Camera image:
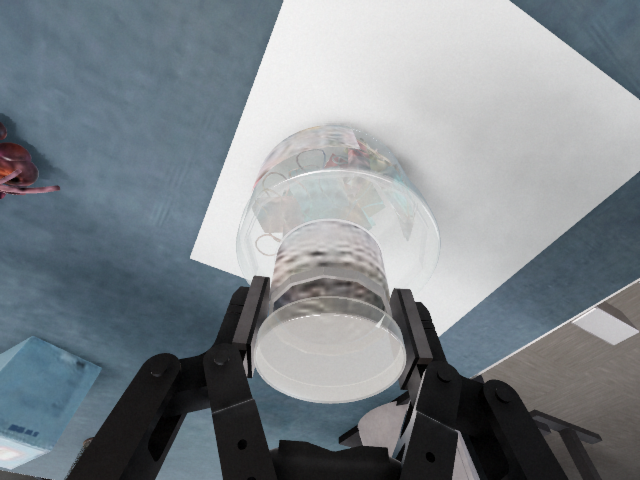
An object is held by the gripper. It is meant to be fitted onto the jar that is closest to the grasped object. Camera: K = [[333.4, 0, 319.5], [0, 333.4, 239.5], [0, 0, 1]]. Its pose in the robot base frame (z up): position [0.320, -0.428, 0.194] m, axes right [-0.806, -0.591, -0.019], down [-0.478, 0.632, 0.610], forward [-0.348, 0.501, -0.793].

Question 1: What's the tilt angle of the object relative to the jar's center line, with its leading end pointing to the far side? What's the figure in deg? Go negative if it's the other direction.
+1

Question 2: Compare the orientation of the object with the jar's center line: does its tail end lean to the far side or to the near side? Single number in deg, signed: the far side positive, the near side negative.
-1

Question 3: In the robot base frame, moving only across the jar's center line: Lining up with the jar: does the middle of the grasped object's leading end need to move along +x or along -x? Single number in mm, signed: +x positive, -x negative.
+2.6

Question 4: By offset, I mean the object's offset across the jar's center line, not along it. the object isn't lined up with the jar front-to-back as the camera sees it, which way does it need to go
forward, toward the camera

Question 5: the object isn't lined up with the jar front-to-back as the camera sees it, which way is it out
back, away from the camera

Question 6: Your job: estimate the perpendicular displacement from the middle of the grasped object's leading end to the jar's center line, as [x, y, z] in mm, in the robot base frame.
[2.6, -3.4, 0.0]

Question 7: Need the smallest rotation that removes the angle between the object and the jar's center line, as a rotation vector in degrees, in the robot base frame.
[-1, -1, 0]

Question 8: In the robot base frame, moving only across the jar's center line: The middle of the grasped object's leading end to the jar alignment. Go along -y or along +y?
-y

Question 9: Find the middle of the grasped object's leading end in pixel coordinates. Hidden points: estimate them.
(329,347)

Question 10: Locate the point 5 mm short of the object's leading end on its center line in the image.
(329,358)

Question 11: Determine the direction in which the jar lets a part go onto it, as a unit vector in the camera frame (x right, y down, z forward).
[0.02, -0.61, 0.79]

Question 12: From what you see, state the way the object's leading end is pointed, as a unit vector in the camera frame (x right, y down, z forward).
[0.02, -0.59, 0.81]

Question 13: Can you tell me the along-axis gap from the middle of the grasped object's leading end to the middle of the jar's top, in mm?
10.2 mm

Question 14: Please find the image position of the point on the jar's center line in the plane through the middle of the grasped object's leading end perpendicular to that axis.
(329,340)

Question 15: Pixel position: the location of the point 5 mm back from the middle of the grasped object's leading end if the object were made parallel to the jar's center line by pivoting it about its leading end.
(329,358)

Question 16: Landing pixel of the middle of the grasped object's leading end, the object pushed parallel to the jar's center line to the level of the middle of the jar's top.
(329,326)

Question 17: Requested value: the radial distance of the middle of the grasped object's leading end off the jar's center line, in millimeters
4.3 mm
